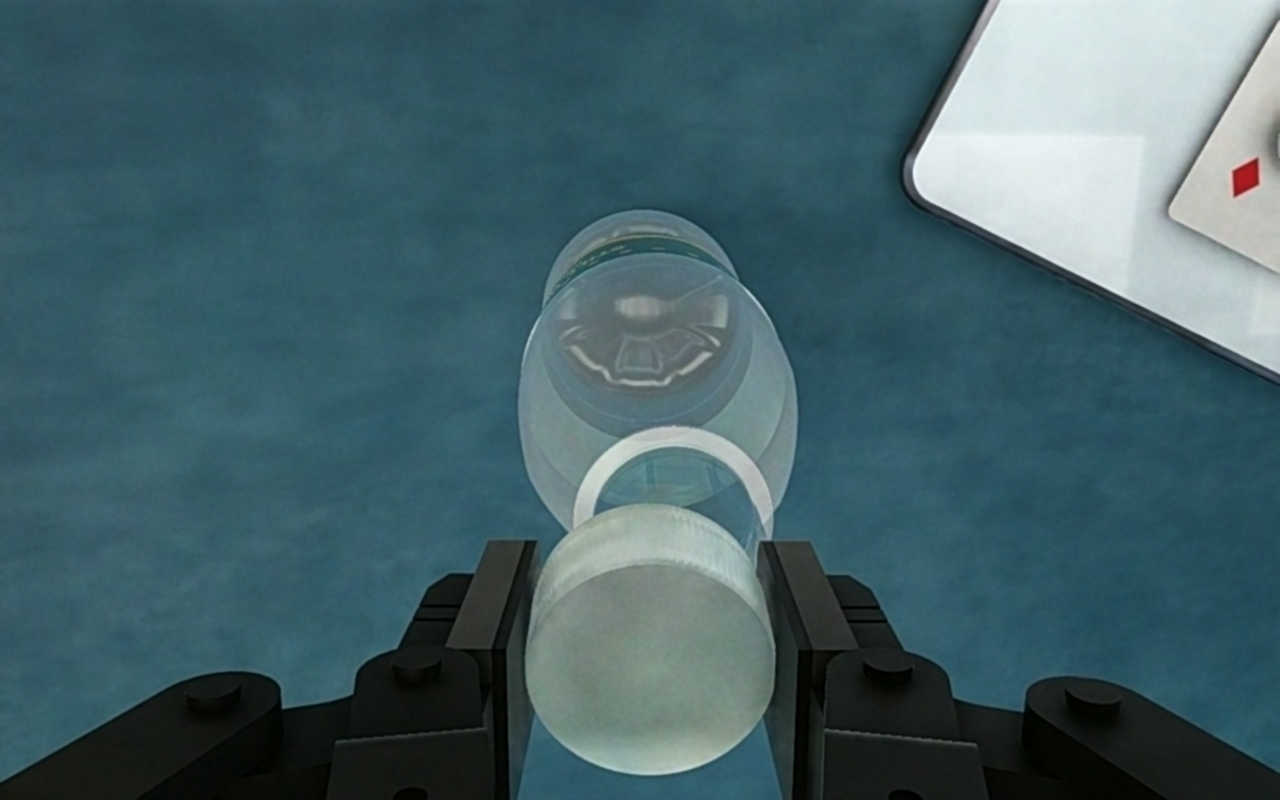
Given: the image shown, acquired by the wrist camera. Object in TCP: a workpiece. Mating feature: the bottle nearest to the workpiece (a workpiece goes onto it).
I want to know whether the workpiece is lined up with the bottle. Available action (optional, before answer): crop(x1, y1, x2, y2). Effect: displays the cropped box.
crop(460, 330, 930, 800)
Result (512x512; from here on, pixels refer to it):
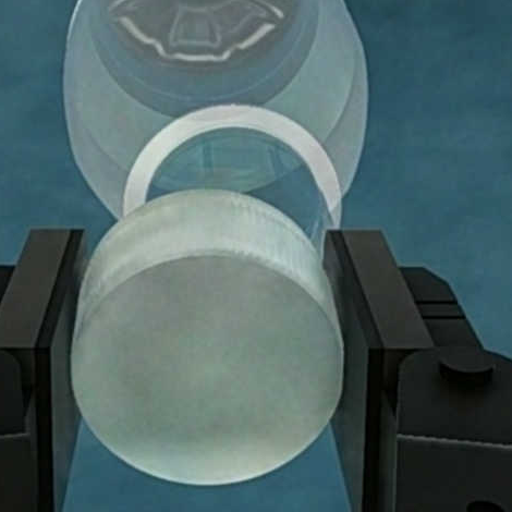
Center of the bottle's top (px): [239, 257]
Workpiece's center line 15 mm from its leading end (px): [207, 367]
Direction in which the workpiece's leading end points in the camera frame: [-0.01, -0.35, 0.94]
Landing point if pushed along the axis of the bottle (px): [203, 278]
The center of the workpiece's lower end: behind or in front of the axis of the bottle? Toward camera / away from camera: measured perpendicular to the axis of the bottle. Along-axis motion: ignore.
Behind
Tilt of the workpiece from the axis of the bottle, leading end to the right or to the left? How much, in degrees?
Right, 1 degree
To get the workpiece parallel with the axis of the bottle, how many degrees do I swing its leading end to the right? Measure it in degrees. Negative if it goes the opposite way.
-1
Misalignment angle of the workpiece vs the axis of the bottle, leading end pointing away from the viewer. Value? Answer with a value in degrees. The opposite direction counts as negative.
-6
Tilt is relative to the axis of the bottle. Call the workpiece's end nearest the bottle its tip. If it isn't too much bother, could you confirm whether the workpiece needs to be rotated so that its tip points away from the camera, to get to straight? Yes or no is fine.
Yes
